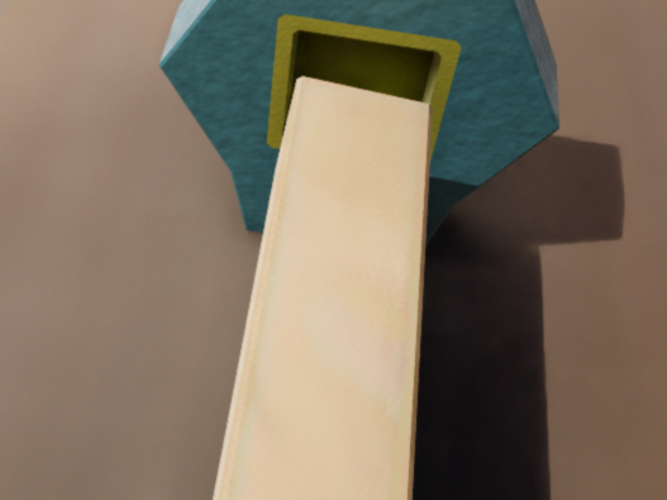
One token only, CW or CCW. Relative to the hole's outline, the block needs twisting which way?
CCW

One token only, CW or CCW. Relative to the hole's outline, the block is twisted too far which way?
CW
